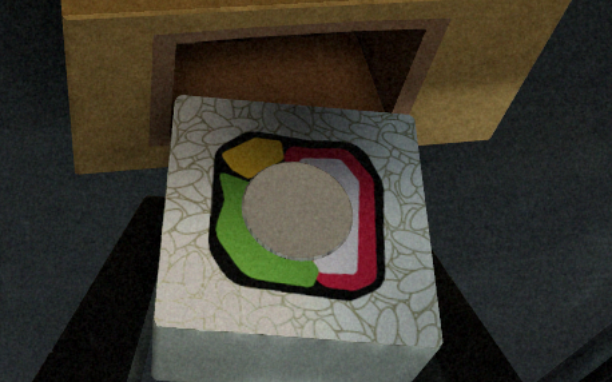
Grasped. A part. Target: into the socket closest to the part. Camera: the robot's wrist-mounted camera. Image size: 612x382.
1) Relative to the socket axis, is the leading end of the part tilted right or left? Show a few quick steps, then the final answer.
Leading end at (285, 142)
30 mm back along its center line: (286, 314)
If it were straight, that would be at (330, 310)
The difference has a component of 43.2 px left
At about 6.95 px/mm, that's 43.2 / 6.95 = 6.2 mm
Its back end leans asin(6.2 / 30) = 12° that way, so its leading end points right
Final answer: right
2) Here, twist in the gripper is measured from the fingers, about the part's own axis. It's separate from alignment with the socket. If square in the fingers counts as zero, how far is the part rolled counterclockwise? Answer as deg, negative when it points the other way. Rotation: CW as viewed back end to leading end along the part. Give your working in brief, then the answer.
Across its leading end, its midline runs from (173, 132) to (397, 151)
Square in the fingers, that would run from (173, 132) to (397, 152)
So it's rolled about 0°
Final answer: 0
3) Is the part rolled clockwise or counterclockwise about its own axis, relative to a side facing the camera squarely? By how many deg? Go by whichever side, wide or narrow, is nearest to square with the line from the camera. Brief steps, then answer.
Across its leading end, its midline runs from (173, 132) to (397, 151)
Square to the camera, that would run from (173, 142) to (400, 142)
So it's rolled about 9° clockwise
Final answer: clockwise, 9°
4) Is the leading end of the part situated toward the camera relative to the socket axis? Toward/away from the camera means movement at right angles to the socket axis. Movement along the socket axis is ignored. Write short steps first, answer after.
Leading end at (285, 142), socket at (292, 85)
Gap along the axis ≈ 8.5 mm
Pushed straight in, it lands at (275, 102)
Its miss has a component of 11.8 px away from the camera
Scale that way ≈ 3.5 px/mm
Offset = 11.8 / 3.5 = 3.4 mm
Final answer: no
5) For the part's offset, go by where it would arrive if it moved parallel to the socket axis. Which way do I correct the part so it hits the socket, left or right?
right
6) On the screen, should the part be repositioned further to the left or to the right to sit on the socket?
It should be repositioned further to the right.
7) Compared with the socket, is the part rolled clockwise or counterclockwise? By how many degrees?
counterclockwise, 1°
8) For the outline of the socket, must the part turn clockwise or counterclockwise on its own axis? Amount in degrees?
clockwise, 1°
